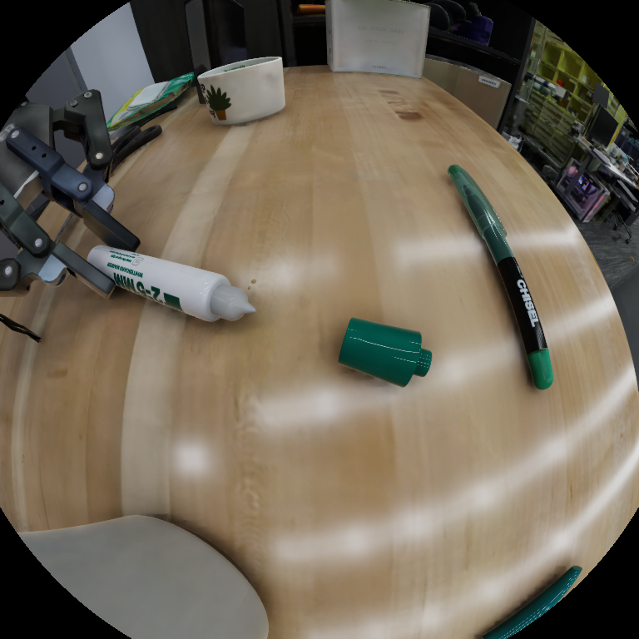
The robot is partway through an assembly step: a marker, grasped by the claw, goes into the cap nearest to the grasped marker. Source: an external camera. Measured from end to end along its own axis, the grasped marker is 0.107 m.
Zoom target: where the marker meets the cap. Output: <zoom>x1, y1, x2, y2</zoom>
<zoom>160, 230, 420, 490</zoom>
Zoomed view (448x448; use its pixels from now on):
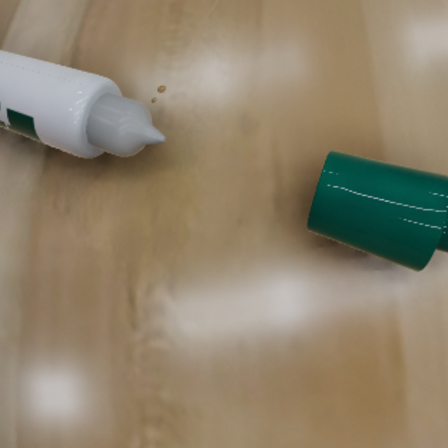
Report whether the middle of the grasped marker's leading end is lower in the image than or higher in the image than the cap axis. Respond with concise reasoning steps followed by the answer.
Leading end at [164, 139], cap at [318, 189]
Gap along the axis ≈ 31.0 mm
Pushed straight in, it lands at [319, 186]
Its miss has a component of 3.6 px up in the image
Scale that way ≈ 5.56 px/mm
Offset = 3.6 / 5.56 = 0.6 mm
Answer: higher
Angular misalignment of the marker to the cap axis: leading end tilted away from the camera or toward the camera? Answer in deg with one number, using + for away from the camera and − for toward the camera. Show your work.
Leading end at [164, 139]
30 mm back along its center line: [51, 104]
If it were straight, that would be at [51, 104]
The difference has a component of 0.4 px toward the camera
At about 2.75 px/mm, that's 0.4 / 2.75 = 0.1 mm
Its back end leans asin(0.1 / 30) = 0° that way
Answer: 0
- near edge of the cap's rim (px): [316, 189]
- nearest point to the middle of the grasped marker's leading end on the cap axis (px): [165, 143]
